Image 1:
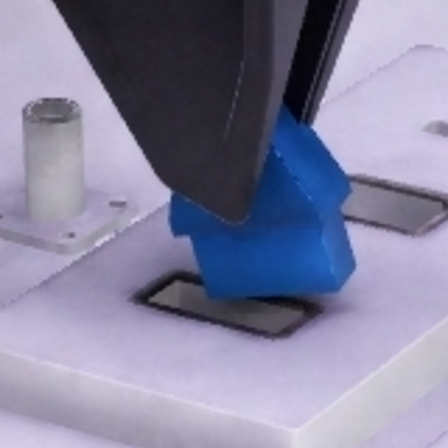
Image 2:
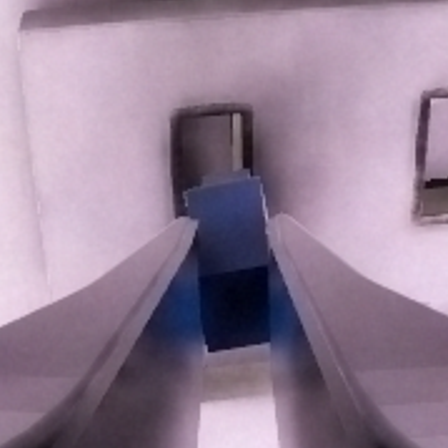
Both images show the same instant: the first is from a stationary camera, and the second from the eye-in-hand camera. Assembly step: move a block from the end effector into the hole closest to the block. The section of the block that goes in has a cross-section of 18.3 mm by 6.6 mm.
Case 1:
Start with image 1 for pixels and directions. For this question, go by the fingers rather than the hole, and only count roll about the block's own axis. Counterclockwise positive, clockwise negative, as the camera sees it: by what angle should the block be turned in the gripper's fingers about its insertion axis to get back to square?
-9°
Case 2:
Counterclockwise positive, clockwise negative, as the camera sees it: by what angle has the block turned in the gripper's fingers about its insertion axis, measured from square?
9°
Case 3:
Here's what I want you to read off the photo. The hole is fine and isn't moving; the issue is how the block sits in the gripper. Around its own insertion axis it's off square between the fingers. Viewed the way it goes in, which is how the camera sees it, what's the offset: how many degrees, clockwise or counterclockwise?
9 degrees counterclockwise
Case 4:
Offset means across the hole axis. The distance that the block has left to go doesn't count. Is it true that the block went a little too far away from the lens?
No
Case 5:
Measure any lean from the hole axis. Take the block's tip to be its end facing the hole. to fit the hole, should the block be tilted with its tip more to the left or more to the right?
left
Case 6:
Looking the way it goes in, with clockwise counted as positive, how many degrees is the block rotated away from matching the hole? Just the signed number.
-9
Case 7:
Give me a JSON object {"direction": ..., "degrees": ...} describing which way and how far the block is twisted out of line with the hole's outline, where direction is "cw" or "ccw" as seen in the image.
{"direction": "ccw", "degrees": 9}
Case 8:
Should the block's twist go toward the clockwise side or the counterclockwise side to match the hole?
clockwise
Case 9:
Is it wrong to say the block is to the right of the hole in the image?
No
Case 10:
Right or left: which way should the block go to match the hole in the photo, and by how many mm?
Left, 7.2 mm
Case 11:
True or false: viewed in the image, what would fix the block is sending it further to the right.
False
